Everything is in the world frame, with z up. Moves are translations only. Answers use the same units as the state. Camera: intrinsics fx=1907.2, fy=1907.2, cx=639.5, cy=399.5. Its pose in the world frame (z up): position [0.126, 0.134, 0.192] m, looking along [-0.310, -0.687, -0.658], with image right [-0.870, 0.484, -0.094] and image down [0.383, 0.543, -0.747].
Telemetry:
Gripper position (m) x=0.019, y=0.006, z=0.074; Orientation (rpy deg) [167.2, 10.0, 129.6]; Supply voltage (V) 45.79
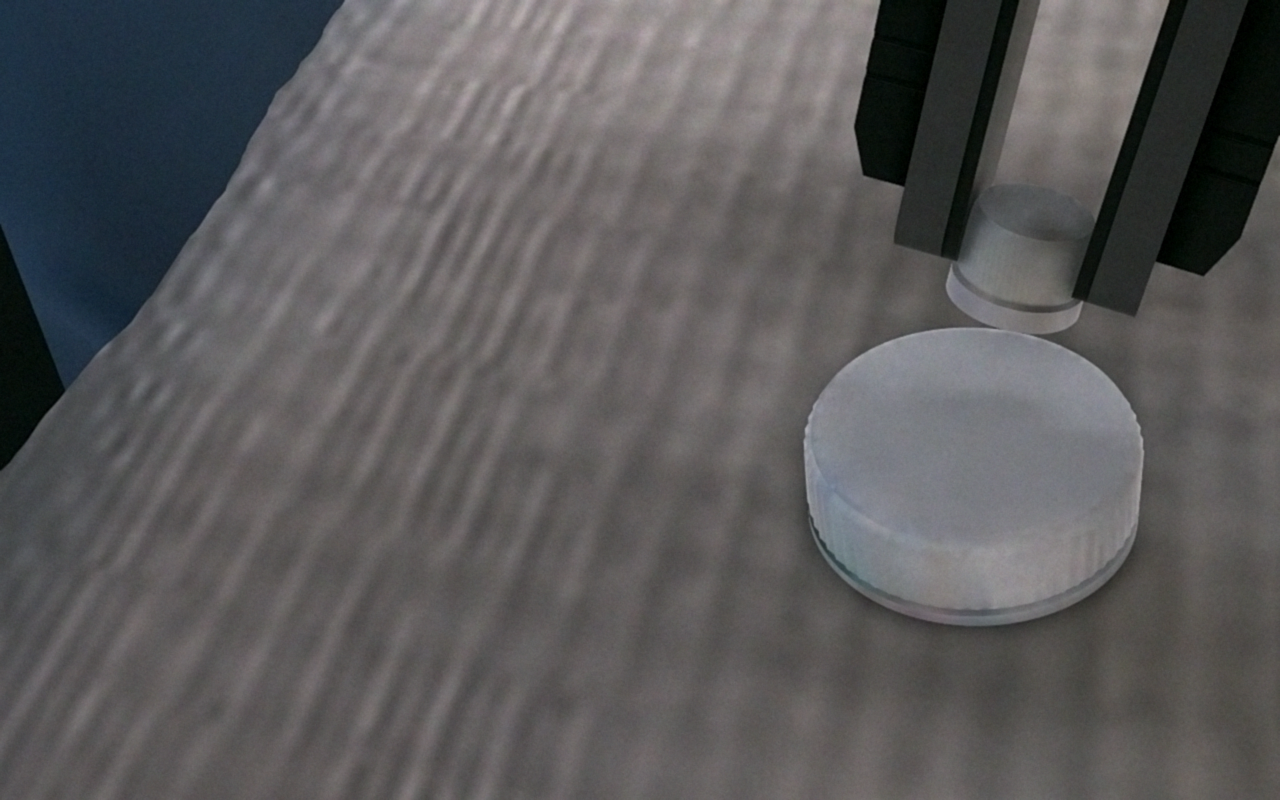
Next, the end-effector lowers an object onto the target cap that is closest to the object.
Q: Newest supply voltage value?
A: 45.79 V
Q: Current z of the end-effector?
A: 0.074
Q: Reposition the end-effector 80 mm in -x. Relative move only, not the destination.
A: x=-0.080, y=0.000, z=0.000
